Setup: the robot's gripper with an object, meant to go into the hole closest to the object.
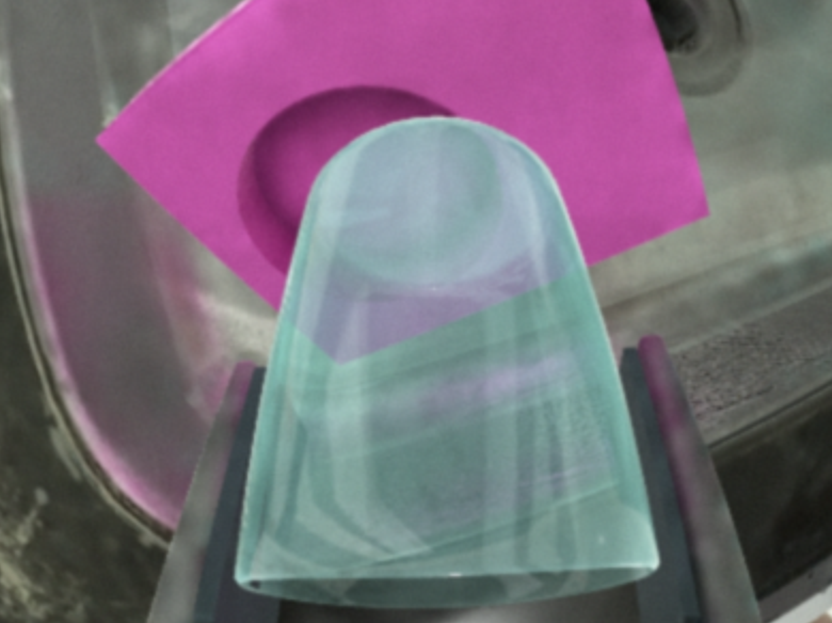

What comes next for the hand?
Tilt the object's tail end 7° towards the camera, pivoting on its leading end. Shift the object 1.4 cm left and 0.4 cm away from the camera. Then push it straight in.
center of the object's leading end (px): [434, 215]
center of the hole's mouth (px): [368, 210]
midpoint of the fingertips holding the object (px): [448, 395]
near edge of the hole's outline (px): [367, 85]
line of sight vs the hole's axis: 37°
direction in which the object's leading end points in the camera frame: [-0.01, -0.79, 0.61]
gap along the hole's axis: 0.6 cm
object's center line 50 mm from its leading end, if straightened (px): [443, 437]
